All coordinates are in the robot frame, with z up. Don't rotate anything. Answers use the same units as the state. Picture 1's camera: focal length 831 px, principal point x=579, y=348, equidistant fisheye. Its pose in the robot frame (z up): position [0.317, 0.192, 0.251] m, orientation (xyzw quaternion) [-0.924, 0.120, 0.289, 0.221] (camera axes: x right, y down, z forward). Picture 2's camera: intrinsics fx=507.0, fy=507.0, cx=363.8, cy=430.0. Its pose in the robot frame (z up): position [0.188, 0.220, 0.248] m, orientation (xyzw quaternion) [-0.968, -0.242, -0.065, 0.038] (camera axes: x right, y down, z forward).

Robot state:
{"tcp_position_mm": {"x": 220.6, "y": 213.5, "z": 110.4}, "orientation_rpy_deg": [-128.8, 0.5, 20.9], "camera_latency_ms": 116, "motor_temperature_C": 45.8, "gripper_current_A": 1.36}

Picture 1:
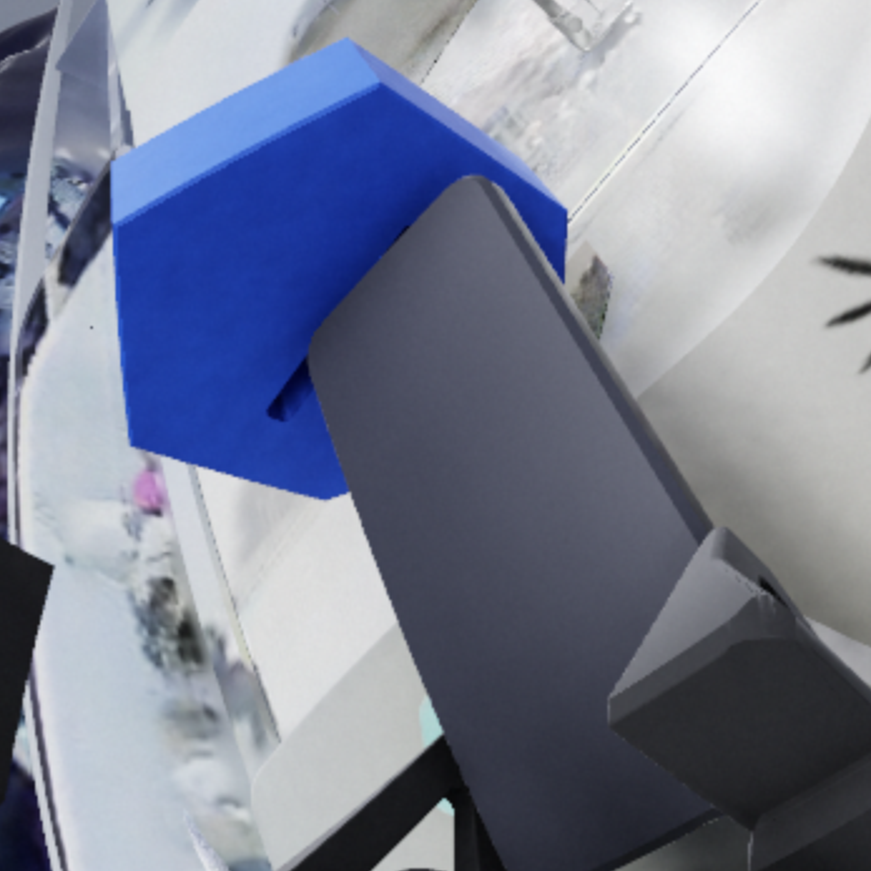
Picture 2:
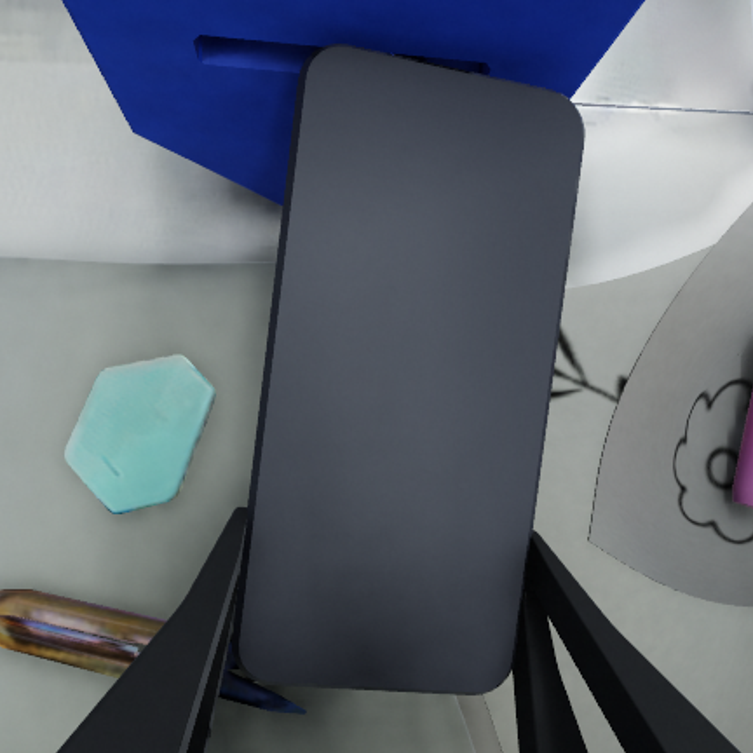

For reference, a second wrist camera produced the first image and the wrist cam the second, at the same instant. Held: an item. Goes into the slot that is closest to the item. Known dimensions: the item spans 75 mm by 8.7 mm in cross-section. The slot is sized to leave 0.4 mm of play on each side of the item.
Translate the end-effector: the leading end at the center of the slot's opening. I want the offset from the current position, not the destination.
{"x": -24.8, "y": -8.8, "z": -5.1}

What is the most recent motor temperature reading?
45.8 C

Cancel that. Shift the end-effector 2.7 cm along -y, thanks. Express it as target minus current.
{"x": 0.0, "y": -27.0, "z": 0.0}
